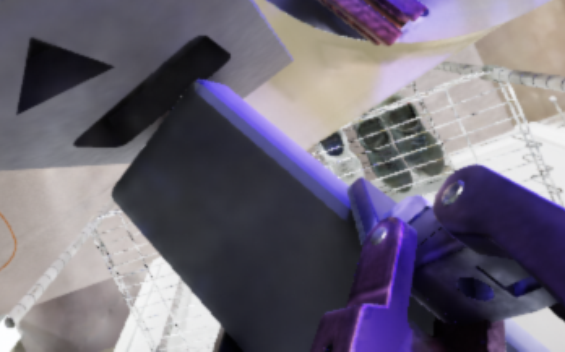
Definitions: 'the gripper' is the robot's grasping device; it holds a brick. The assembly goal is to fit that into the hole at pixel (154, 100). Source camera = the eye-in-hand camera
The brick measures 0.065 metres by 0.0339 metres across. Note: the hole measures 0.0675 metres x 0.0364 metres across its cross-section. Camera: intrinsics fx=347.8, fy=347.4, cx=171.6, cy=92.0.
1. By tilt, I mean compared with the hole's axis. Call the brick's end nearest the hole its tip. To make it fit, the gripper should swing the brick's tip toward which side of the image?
Right
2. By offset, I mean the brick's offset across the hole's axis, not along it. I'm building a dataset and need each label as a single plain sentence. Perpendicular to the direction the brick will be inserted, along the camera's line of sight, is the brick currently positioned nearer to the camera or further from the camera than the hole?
It is positioned further from the camera.
